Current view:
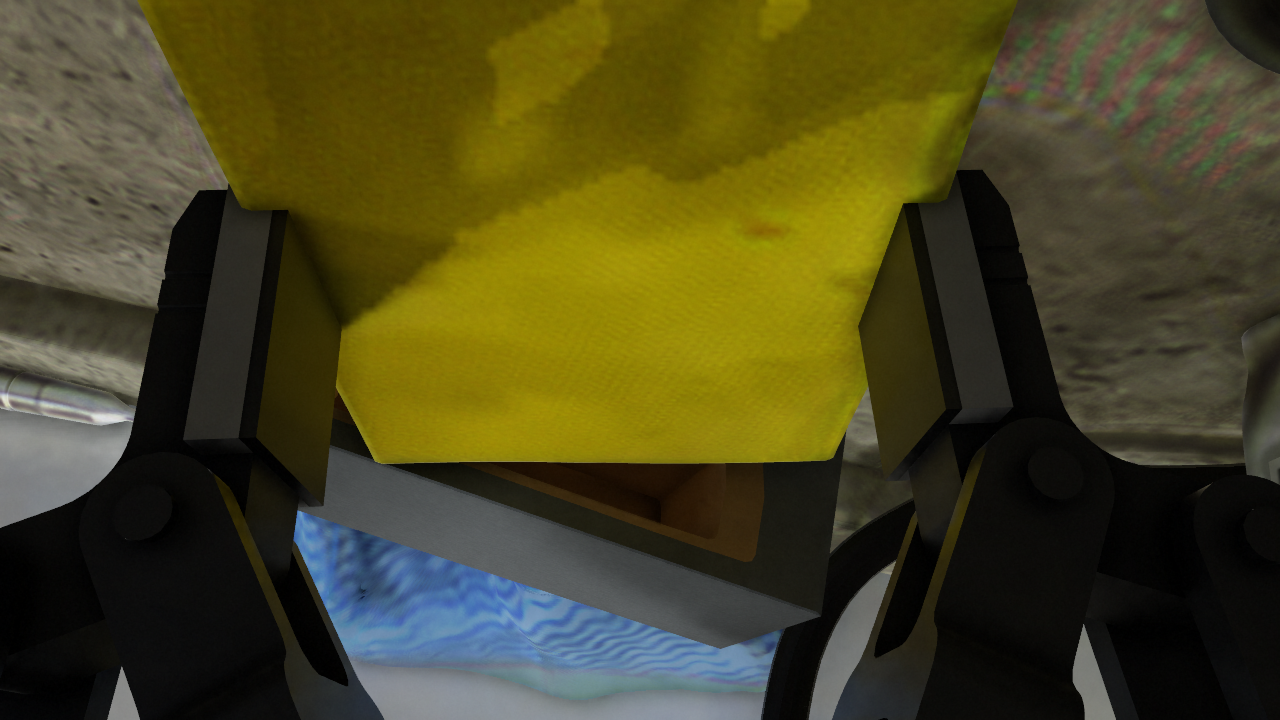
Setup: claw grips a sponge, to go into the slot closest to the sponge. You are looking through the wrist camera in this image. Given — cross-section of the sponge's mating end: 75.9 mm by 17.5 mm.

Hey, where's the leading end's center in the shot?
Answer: (604, 426)

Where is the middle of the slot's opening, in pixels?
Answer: (532, 429)

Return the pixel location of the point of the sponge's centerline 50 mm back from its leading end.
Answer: (599, 226)

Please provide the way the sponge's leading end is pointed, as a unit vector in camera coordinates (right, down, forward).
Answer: [-0.02, 0.55, 0.84]

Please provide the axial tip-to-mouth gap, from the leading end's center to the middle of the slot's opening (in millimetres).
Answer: 15.4 mm

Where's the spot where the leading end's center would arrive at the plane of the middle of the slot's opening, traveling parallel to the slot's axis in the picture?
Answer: (579, 454)

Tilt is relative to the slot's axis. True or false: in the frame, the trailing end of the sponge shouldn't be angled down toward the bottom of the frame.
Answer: False

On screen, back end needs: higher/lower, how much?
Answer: Lower, 8°

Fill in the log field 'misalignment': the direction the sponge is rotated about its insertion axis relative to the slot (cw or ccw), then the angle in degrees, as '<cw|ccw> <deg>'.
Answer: ccw 14

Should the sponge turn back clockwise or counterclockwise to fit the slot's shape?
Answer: clockwise

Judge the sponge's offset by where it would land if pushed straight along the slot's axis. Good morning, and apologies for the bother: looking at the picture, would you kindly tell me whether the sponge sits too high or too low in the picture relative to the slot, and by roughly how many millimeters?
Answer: Too low, by 3.7 mm

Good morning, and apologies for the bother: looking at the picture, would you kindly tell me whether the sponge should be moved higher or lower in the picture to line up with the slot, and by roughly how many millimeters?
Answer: Higher, by 3.7 mm

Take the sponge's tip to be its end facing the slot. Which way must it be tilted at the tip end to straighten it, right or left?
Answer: left

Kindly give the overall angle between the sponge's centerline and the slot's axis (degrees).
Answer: 20°
